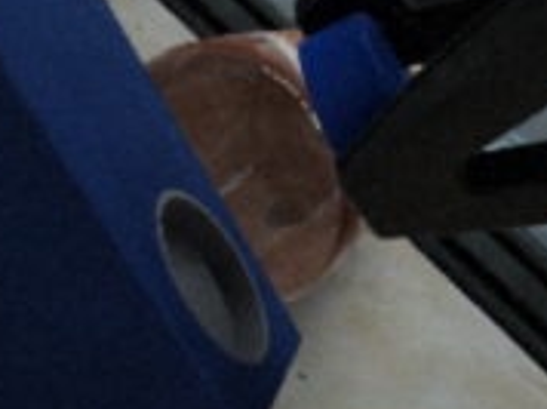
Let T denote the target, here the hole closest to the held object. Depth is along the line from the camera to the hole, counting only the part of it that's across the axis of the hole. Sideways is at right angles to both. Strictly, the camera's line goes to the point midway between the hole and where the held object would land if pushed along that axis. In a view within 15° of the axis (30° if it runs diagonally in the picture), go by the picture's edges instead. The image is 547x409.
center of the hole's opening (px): [216, 277]
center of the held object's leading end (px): [345, 133]
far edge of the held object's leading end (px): [360, 129]
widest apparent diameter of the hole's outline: 180 px
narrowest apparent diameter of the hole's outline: 65 px
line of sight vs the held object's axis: 79°
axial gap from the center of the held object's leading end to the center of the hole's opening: 3.18 cm
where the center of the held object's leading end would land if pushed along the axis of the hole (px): [182, 220]
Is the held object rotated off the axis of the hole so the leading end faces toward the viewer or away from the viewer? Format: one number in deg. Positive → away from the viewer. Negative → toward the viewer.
1
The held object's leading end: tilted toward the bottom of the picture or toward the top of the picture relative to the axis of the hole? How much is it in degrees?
up, 1°
